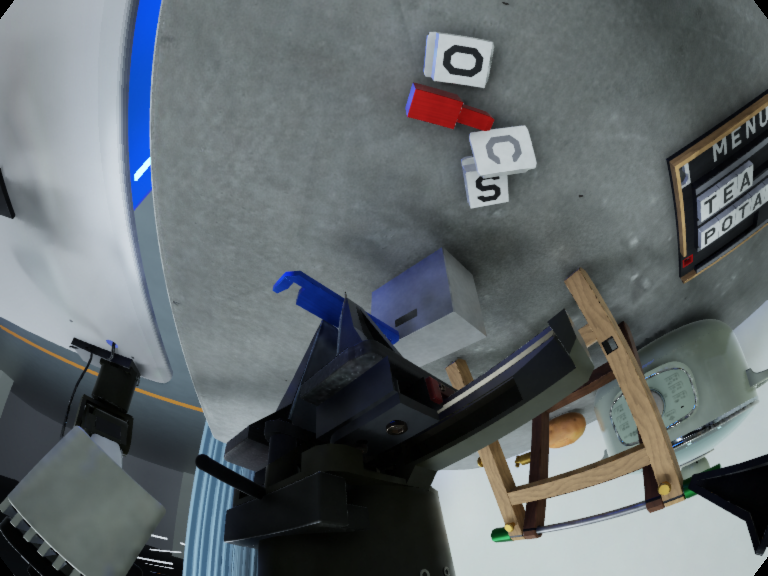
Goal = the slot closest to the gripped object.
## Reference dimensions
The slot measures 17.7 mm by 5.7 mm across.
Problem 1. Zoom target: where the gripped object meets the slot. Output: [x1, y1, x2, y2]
[310, 270, 440, 400]
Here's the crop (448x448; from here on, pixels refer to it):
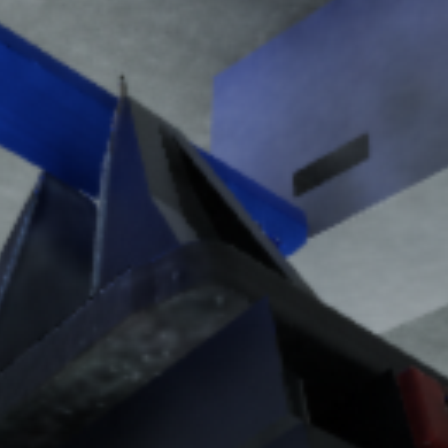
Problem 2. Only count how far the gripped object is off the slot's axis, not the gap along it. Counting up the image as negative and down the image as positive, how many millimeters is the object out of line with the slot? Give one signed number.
+16.9 mm
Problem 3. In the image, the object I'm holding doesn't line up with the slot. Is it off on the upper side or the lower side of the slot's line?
lower
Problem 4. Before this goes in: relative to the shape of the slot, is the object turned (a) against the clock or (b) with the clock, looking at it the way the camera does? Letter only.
a
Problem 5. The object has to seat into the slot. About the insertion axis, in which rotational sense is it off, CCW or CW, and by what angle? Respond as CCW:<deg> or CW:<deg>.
CCW:12
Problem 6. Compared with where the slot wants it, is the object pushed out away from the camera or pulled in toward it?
Pulled in
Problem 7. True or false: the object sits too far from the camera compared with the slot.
False
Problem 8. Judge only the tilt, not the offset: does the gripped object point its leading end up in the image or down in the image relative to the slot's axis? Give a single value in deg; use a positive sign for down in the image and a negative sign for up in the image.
0
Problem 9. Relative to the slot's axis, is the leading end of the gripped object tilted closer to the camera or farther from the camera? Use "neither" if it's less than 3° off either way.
neither
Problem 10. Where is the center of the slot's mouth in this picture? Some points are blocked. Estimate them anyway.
(330, 165)
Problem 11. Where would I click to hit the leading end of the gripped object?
(283, 251)
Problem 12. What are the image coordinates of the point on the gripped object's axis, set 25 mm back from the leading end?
(177, 190)
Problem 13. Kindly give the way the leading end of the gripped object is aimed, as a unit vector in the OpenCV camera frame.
[0.69, 0.48, 0.54]
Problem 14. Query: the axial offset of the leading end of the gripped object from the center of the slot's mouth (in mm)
2.6
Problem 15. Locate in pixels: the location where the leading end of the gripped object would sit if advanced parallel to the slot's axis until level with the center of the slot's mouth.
(294, 257)
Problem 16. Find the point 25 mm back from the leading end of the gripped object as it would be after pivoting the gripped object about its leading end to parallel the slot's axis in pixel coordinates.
(176, 191)
